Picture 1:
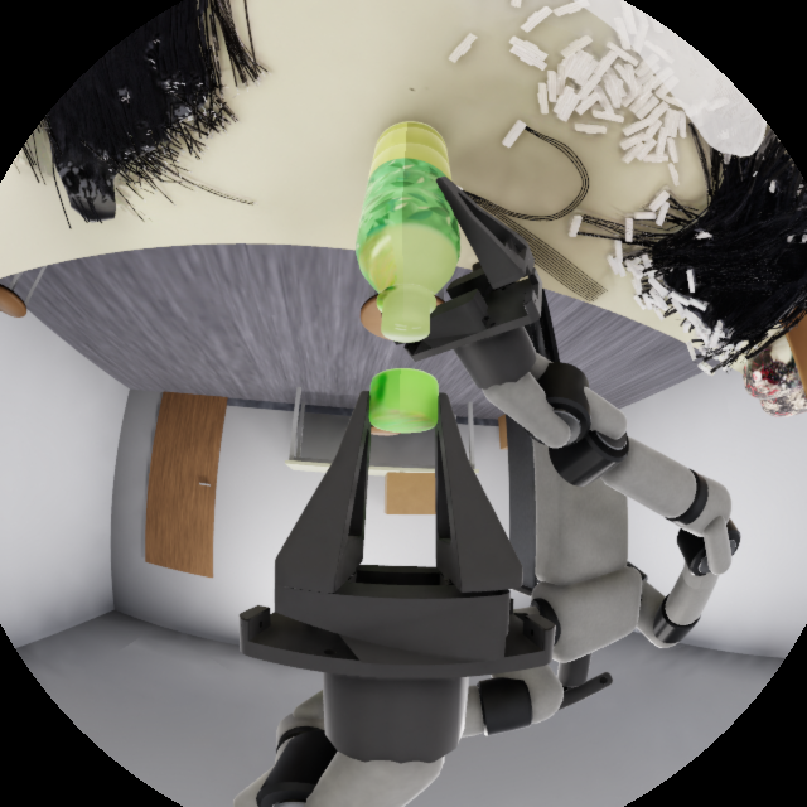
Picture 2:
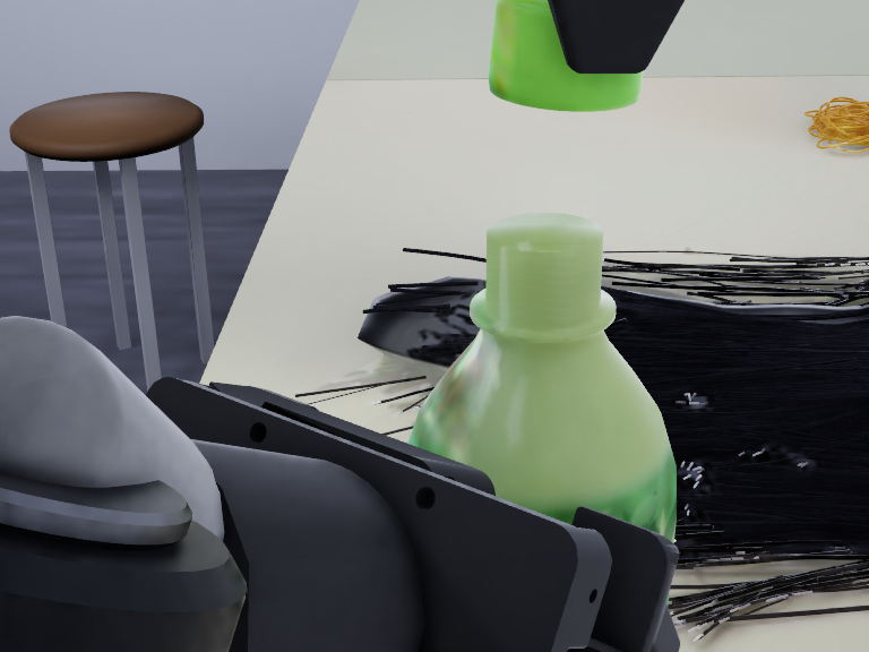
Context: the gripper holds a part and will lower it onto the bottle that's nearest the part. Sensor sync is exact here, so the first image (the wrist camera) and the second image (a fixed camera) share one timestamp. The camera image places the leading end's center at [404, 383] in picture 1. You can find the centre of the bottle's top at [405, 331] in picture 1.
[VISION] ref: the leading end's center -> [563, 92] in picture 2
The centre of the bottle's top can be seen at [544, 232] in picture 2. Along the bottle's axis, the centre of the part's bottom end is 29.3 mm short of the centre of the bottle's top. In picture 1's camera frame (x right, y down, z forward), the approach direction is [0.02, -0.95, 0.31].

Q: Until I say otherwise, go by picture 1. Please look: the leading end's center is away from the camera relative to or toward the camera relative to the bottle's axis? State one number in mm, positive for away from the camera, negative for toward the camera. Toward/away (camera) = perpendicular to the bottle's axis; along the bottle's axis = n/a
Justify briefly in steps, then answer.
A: Picture 1: leading end at [404, 383], bottle at [405, 331]
Picture 2: leading end at [563, 92], bottle at [544, 232]
Let g be the gap along the axis, d the offset away from picture 1's camera, and s the offset to the right in picture 1
s ≈ 0.0 mm
In picture 1 it looks 23.4 mm out along the axis: 0.86 g + 0.52 d = 23.4
In picture 2 it looks 3.2 mm across the axis (right is positive): -0.97 d + 0.25 s = 3.2
Solving: g = 29.2 mm, d = -3.3 mm
=> -3.3
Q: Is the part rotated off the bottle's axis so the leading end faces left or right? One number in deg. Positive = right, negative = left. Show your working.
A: Leading end at [404, 383]
10 mm back along its center line: [403, 404]
If it were straight, that would be at [404, 405]
The difference has a component of 0.3 px left
At about 2.3 px/mm, that's 0.3 / 2.3 = 0.1 mm
Its rear end leans asin(0.1 / 10) = 1° that way, so its leading end points right
=> 1
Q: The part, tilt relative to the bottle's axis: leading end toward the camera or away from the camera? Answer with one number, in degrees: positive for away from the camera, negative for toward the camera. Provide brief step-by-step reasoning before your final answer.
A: If it were straight, the part would be seen about 68° from end-on
It's seen about 65° from end-on
Its rear end leans 68 - 65 = 3° toward the camera, so its leading end points away from the camera
=> 3
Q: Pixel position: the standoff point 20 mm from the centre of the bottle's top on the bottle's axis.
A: [404, 367]
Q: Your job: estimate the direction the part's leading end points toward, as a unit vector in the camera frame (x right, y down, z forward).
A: [0.03, -0.93, 0.37]
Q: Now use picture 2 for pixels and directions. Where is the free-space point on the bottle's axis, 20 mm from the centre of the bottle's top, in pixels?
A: [546, 139]
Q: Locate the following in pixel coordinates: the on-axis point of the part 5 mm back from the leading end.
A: [565, 67]
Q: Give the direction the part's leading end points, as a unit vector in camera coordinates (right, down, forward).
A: [-0.04, 0.91, 0.41]
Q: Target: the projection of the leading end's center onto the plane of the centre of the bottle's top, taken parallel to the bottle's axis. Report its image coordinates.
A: [560, 230]
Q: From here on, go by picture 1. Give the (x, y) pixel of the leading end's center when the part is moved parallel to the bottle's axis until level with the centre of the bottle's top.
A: [405, 327]
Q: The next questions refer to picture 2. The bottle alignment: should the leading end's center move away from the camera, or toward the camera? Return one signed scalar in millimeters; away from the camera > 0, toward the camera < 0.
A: -0.9
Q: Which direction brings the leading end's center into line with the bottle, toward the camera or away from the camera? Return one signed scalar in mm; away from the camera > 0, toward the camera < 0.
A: -0.9
